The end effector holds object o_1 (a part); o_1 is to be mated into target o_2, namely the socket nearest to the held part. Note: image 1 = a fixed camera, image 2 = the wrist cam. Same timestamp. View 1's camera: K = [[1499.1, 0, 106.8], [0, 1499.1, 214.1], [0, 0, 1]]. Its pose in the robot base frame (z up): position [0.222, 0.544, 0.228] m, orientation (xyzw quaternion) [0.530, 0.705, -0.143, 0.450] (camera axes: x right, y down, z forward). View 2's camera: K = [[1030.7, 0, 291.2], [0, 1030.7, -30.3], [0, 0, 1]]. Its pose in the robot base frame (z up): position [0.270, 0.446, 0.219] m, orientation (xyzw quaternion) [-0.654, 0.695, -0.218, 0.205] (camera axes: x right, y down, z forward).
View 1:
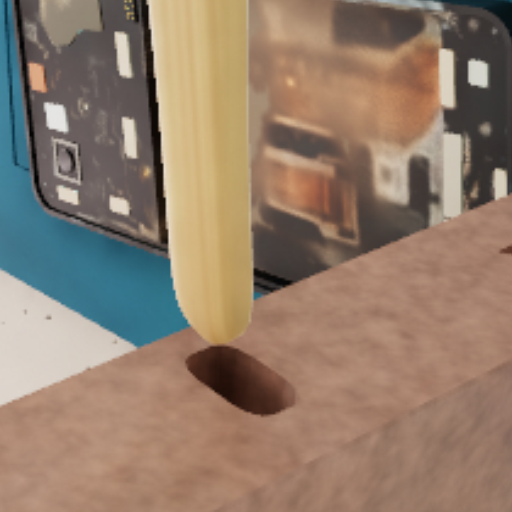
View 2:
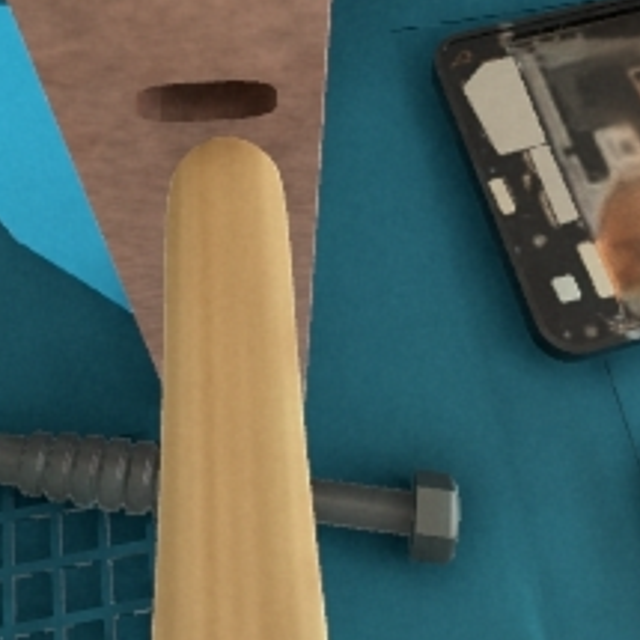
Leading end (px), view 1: (214, 335)
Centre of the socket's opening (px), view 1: (241, 379)
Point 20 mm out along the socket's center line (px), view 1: (256, 216)
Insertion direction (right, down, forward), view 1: [-0.03, 0.88, 0.48]
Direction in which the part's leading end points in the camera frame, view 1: [0.08, 0.83, 0.55]
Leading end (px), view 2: (224, 143)
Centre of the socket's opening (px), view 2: (206, 102)
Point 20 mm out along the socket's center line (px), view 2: (209, 317)
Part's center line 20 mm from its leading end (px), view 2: (231, 368)
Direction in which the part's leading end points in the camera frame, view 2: [-0.07, -0.73, 0.68]
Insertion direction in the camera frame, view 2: [-0.06, -0.82, 0.57]
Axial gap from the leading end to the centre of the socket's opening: 5.8 mm
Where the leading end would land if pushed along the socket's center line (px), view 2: (222, 86)
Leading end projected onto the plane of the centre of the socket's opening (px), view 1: (210, 380)

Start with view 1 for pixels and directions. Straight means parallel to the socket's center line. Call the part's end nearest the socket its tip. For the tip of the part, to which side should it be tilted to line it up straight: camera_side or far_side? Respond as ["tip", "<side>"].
["tip", "camera_side"]

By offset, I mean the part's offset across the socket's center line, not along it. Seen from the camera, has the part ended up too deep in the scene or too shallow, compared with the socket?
Too shallow
